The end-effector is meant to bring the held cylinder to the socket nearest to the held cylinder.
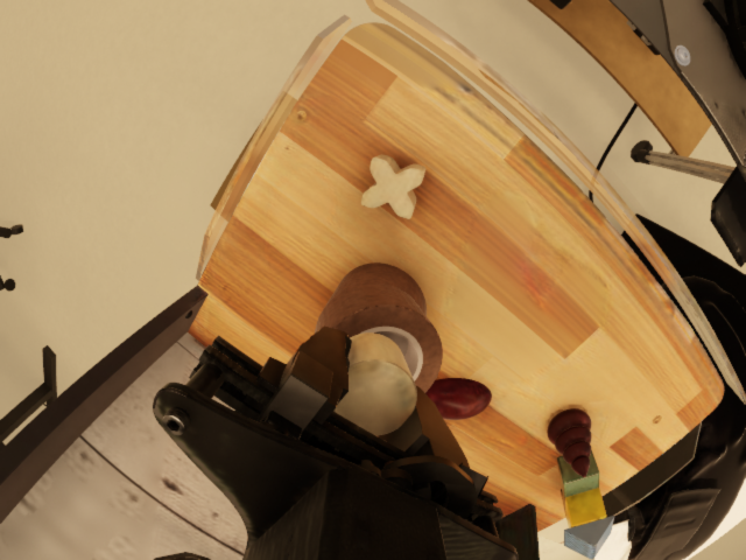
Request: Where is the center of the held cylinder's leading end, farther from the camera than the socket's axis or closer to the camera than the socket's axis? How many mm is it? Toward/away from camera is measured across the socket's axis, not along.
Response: closer, 11.9 mm

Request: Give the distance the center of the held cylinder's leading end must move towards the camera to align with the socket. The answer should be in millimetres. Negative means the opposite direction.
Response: -11.9

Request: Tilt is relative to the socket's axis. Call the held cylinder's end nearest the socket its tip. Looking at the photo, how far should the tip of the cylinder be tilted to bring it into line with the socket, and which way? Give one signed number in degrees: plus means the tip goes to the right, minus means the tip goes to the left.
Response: -3°

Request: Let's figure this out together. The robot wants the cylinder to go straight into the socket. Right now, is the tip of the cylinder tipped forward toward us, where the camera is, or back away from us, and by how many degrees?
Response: Back away from us, 11 degrees.

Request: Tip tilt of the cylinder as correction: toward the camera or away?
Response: As correction, the tip should be tilted 11° toward the camera.

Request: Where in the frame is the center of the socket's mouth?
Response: (381, 365)

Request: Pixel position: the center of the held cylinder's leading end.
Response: (368, 366)

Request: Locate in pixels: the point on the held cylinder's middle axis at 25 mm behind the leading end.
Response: (372, 394)

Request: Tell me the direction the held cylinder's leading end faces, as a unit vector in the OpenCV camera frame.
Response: [-0.07, -0.15, 0.99]

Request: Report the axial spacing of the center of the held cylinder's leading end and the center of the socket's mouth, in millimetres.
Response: 16.0 mm

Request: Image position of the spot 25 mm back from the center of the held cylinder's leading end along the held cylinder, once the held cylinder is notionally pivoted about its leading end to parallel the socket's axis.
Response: (379, 404)
